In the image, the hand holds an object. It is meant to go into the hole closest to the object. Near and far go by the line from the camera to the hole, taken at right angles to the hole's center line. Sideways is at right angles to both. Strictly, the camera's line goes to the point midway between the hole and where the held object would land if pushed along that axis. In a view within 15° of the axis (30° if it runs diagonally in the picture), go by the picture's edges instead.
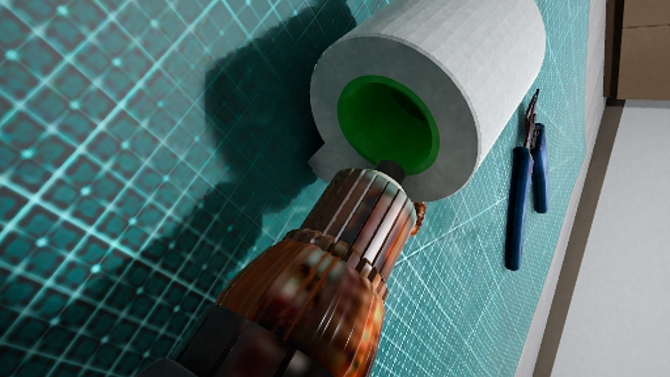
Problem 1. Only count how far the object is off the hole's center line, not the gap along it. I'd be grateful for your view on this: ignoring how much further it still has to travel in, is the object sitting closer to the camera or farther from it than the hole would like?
farther
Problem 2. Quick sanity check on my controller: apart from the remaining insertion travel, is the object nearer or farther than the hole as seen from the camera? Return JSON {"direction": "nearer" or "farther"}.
{"direction": "farther"}
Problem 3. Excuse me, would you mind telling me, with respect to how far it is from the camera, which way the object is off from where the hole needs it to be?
Too far from the camera
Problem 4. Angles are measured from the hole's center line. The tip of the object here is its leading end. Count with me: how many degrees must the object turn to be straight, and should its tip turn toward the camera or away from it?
5 degrees, away from the camera.
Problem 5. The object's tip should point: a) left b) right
b
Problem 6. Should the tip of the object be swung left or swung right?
It should be swung right.
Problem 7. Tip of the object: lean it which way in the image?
Right
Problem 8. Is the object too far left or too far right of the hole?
right
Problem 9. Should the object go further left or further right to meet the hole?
left
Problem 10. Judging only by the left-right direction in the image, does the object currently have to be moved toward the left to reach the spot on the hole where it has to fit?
Yes
